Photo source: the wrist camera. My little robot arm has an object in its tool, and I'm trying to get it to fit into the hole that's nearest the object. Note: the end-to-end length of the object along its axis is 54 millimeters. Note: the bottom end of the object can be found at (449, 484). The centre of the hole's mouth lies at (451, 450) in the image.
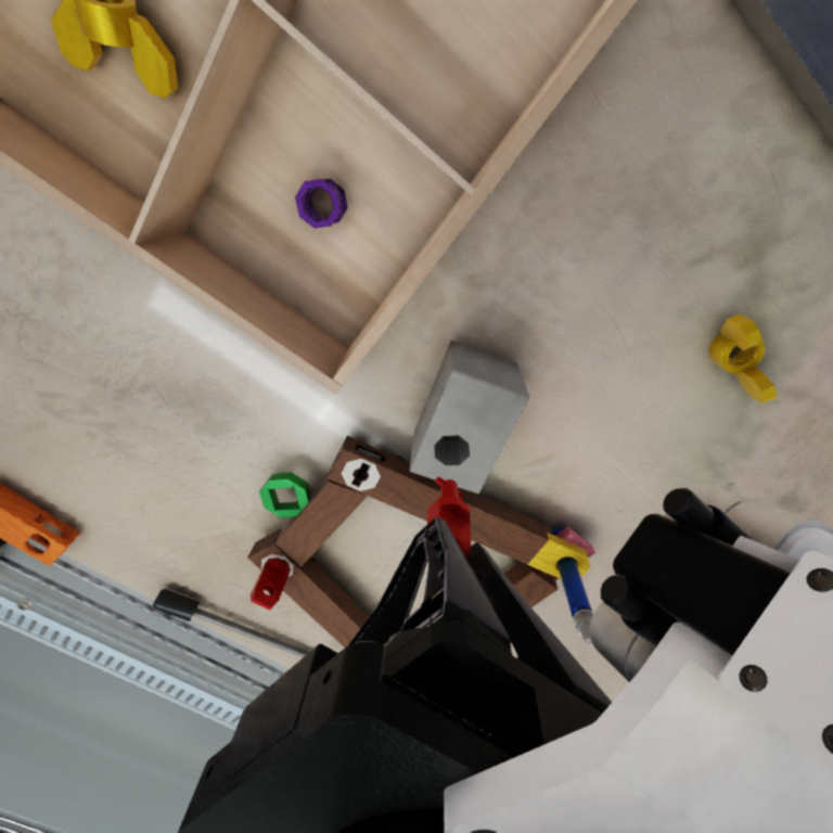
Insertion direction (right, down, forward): [0.05, -0.47, 0.88]
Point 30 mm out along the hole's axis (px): (452, 483)
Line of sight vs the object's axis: 36.0°
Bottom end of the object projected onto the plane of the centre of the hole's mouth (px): (448, 448)
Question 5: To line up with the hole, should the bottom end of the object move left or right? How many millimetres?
Right, 1.6 mm
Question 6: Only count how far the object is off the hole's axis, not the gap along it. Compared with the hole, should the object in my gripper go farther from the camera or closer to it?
It should go farther from the camera.
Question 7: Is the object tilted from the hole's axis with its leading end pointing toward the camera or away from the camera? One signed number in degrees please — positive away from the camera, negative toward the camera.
0.2
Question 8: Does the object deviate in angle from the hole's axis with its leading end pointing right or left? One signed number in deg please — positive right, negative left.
0.7
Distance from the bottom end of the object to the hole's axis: 2.3 mm
